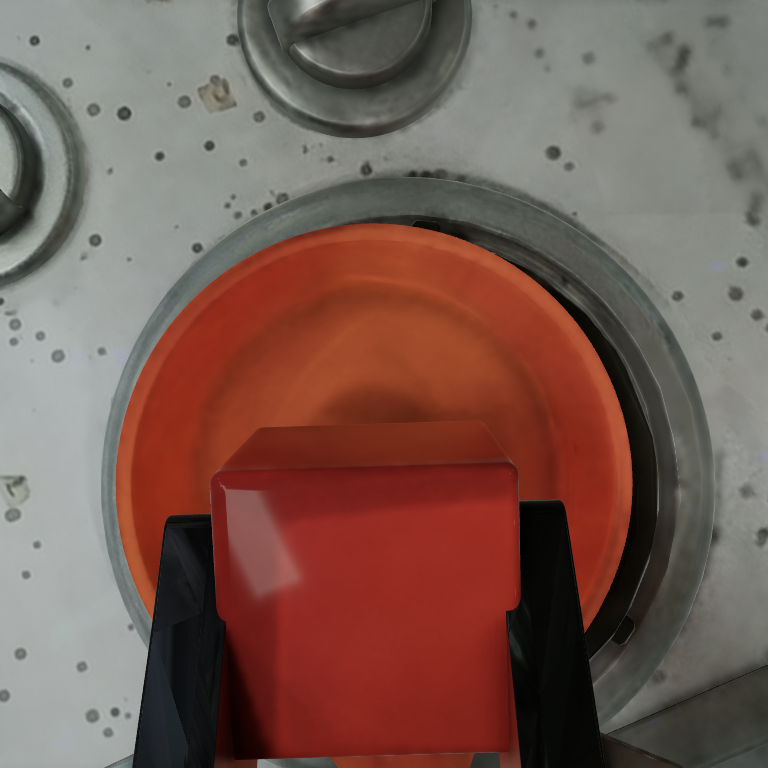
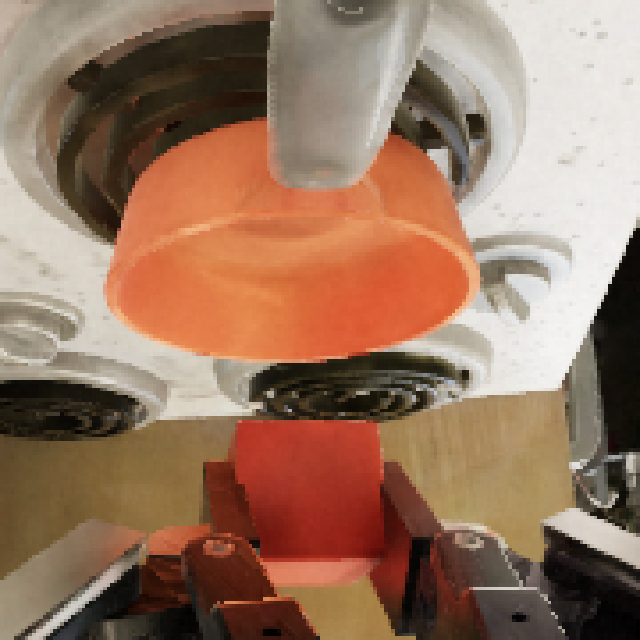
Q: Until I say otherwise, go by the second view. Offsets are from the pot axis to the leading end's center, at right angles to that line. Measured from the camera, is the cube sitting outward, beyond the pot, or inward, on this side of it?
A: Inward
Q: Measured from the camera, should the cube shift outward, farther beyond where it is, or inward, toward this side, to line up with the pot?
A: Outward
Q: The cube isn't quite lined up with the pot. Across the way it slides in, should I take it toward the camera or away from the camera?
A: away
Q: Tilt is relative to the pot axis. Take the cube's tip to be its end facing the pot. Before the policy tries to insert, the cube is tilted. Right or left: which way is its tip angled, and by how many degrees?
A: Left, 2 degrees
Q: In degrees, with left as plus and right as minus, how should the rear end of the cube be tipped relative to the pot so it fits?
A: +2°
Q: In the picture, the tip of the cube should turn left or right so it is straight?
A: right
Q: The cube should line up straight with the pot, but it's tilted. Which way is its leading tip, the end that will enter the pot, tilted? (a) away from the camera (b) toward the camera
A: a
